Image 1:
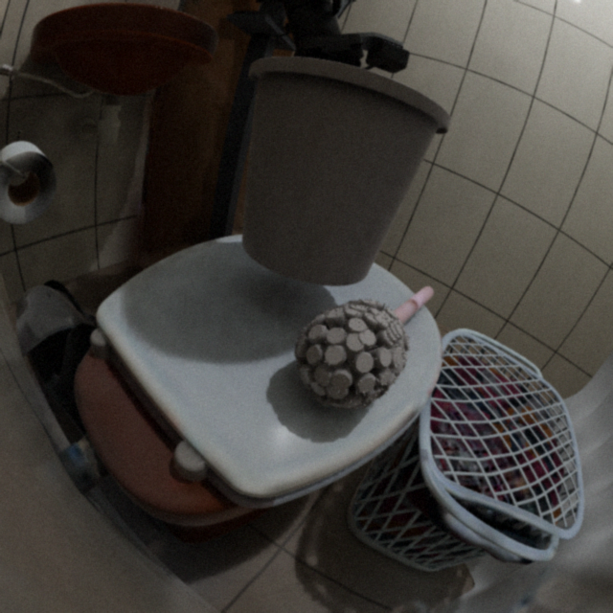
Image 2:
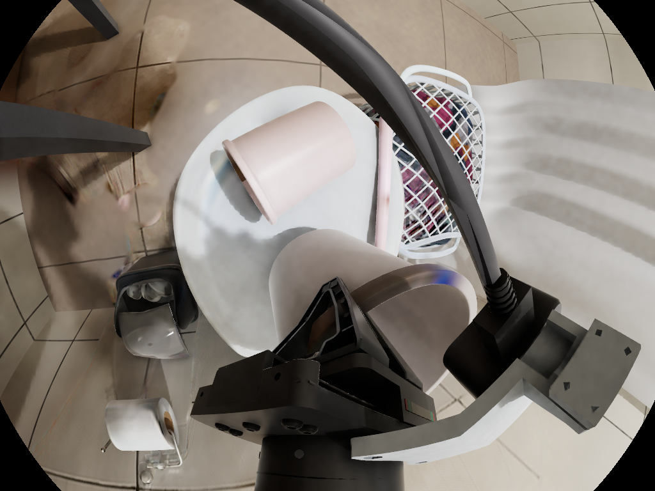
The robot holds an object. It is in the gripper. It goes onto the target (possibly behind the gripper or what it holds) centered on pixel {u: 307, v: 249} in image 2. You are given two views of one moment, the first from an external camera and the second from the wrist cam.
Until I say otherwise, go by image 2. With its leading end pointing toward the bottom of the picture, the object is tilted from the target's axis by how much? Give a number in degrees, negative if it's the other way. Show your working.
Leading end at [320, 278]
50 mm back along its center line: [335, 298]
If it were straight, that would be at [336, 298]
The difference has a component of 0.4 px toward the bottom of the picture
At about 0.73 px/mm, that's 0.4 / 0.73 = 0.5 mm
Its tail end leans asin(0.5 / 50) = 1° that way, so its leading end points toward the top of the picture
So: -1

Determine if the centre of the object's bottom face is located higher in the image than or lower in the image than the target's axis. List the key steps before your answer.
Leading end at [320, 278], target at [307, 249]
Gap along the axis ≈ 55.3 mm
Pushed straight on, it lands at [307, 262]
Its miss has a component of 12.5 px toward the bottom of the picture
Scale that way ≈ 0.62 px/mm
Offset = 12.5 / 0.62 = 20.2 mm
So: lower
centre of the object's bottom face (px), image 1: [306, 252]
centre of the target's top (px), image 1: [303, 290]
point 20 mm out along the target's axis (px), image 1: [307, 275]
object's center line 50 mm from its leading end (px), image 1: [318, 207]
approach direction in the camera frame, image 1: [-0.26, 0.81, 0.53]
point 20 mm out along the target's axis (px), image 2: [311, 254]
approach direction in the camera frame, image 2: [-0.38, -0.33, 0.86]
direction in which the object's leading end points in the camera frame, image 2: [-0.37, -0.35, 0.86]
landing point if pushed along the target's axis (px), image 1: [293, 295]

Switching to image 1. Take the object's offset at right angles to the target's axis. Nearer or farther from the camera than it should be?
nearer
